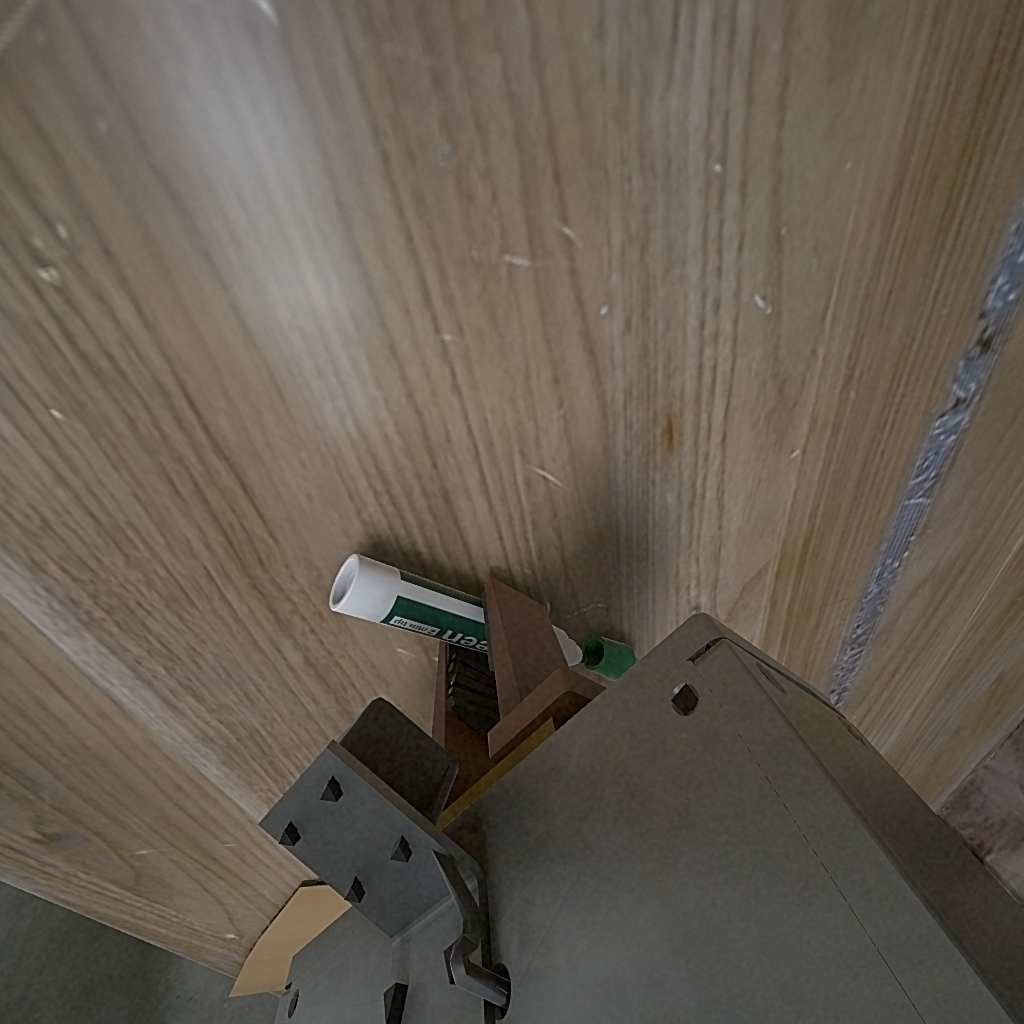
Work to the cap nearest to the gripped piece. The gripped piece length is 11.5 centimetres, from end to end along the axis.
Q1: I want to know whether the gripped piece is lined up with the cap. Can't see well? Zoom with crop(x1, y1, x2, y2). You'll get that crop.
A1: crop(530, 600, 630, 700)
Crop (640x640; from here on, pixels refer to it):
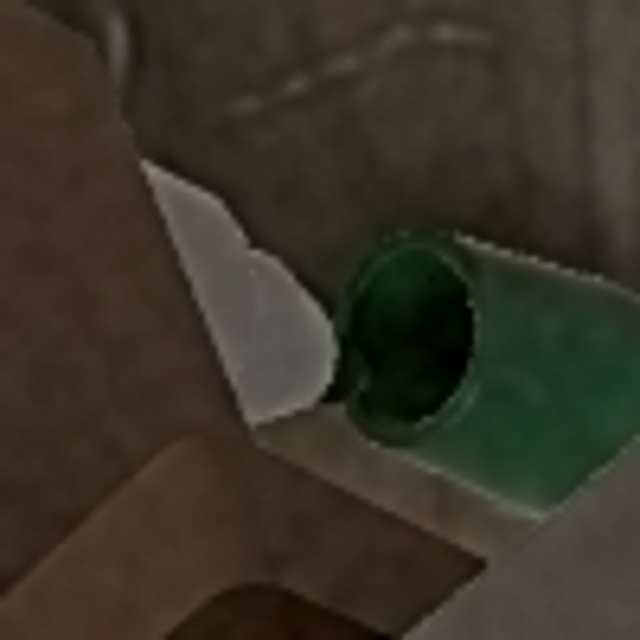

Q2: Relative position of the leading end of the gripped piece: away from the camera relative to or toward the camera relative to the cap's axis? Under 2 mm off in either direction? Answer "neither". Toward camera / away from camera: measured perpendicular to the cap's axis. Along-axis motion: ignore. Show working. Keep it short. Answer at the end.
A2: Leading end at [362, 377], cap at [406, 336]
Gap along the axis ≈ 4.5 mm
Pushed straight in, it lands at [406, 393]
Its miss has a component of 15.3 px toward the camera
Scale that way ≈ 10.21 px/mm
Offset = 15.3 / 10.21 = 1.5 mm
Answer: neither

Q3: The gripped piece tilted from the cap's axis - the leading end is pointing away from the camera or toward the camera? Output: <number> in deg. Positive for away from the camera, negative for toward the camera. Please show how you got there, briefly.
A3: Leading end at [362, 377]
10 mm back along its center line: [269, 348]
If it were straight, that would be at [260, 341]
The difference has a component of 10.0 px toward the camera
At about 10.02 px/mm, that's 10.0 / 10.02 = 1.0 mm
Its rear end leans asin(1.0 / 10) = 6° that way, so its leading end points away from the camera
Answer: 6
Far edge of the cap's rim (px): [348, 316]
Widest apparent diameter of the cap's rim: 177 px
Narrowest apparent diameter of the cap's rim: 124 px
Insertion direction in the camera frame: [0.79, 0.41, 0.46]
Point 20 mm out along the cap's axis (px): [203, 262]
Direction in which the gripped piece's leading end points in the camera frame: [0.74, 0.40, 0.55]
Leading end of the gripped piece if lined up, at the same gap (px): [362, 320]
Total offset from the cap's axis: 4.0 mm
